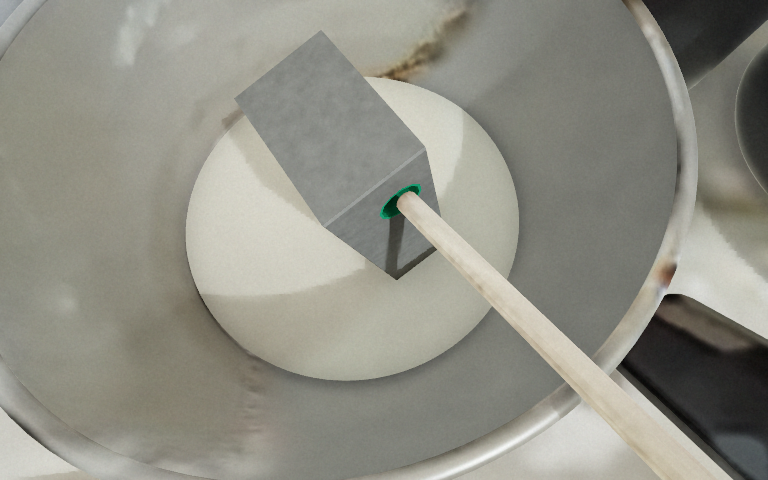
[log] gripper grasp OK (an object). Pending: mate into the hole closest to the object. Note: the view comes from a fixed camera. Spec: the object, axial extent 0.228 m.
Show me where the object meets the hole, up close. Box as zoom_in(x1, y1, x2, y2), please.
zoom_in(340, 130, 520, 310)
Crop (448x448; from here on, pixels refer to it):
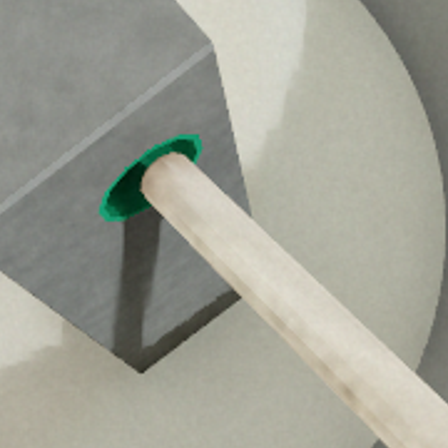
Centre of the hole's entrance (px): (151,179)
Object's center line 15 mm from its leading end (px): (267,278)
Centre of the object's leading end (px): (161,173)
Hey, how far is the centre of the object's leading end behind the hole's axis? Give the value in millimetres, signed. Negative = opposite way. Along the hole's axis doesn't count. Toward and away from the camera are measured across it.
-3.8
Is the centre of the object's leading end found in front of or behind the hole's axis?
In front
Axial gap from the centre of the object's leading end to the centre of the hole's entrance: 1.6 mm
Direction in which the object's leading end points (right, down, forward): [-0.55, -0.63, 0.54]
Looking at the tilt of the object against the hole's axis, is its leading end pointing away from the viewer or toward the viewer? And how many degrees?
14 degrees away
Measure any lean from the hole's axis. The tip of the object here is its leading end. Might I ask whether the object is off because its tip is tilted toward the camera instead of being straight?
No
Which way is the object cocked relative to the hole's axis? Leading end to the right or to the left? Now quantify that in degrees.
5 degrees left
